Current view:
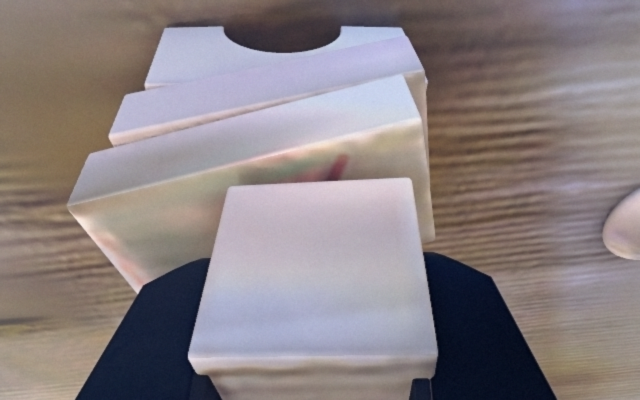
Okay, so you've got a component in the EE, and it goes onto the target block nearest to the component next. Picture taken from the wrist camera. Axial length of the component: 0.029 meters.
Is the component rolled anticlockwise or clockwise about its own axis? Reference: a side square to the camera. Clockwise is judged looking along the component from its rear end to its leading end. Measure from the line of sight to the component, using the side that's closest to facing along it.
Anticlockwise
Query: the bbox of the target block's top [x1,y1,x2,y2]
[62, 118, 437, 306]
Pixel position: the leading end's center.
(325, 239)
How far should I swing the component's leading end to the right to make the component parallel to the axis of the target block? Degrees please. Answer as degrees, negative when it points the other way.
-7
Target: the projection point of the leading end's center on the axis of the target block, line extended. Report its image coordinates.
(264, 243)
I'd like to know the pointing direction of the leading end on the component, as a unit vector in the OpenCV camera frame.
[0.03, -0.70, 0.71]
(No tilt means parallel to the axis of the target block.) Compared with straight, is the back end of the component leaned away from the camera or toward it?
Away from the camera
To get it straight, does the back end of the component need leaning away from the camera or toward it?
Toward the camera
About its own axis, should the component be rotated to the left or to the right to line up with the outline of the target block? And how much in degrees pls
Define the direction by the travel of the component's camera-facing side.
Left, 8°
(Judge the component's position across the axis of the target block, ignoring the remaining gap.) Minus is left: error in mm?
10 mm
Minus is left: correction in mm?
-10 mm
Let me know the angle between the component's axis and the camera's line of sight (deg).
49°
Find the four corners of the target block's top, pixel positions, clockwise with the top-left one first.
(62, 206), (423, 118), (437, 242), (145, 306)
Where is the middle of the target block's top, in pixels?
(264, 226)
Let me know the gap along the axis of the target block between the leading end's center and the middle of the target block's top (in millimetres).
4 mm
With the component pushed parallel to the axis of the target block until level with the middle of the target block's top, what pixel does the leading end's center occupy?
(323, 223)
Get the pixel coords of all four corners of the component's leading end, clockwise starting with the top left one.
(225, 184), (411, 174), (406, 285), (258, 289)
